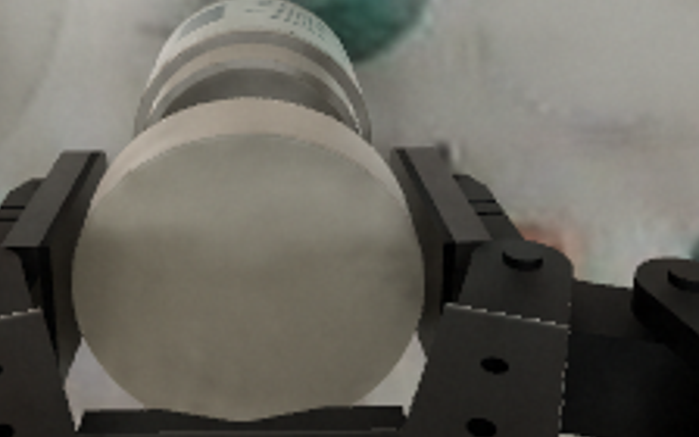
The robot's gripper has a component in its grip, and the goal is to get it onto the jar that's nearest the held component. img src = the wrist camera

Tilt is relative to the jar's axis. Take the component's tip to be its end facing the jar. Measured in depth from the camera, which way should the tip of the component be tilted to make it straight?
Away from the camera
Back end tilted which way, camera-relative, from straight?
Away from the camera.
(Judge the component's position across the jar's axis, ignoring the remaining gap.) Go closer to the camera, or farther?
Closer.
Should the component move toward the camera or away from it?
toward
